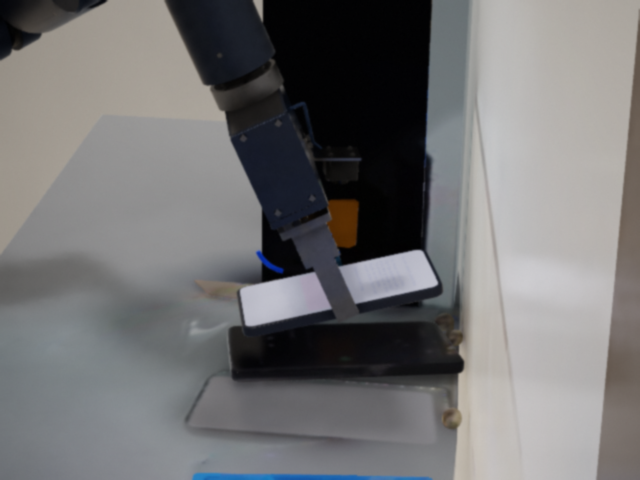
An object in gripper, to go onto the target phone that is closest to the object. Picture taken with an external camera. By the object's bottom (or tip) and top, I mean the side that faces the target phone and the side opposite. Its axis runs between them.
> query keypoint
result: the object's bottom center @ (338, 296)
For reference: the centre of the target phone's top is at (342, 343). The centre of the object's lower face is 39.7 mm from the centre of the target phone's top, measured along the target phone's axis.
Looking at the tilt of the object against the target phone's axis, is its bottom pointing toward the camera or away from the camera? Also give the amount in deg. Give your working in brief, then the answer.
If it were straight, the object would be seen about 67° from end-on
It's seen about 66° from end-on
Its top leans 67 - 66 = 1° toward the camera, so its bottom points away from the camera
So: 1° away
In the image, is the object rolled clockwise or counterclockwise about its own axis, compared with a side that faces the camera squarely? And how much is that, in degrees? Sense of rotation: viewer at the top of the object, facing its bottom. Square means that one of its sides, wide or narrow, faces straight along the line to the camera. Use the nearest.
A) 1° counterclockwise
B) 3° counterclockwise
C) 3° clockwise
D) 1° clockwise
B
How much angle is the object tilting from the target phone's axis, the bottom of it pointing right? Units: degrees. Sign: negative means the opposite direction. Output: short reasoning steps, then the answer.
Bottom at (338, 296)
10 mm back along its center line: (336, 284)
If it were straight, that would be at (338, 284)
The difference has a component of 2.6 px left
At about 1.32 px/mm, that's 2.6 / 1.32 = 2.0 mm
Its top leans asin(2.0 / 10) = 12° that way, so its bottom points right
So: 12
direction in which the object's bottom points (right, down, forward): [0.18, 0.91, 0.37]
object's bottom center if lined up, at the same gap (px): (343, 296)
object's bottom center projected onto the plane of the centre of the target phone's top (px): (337, 343)
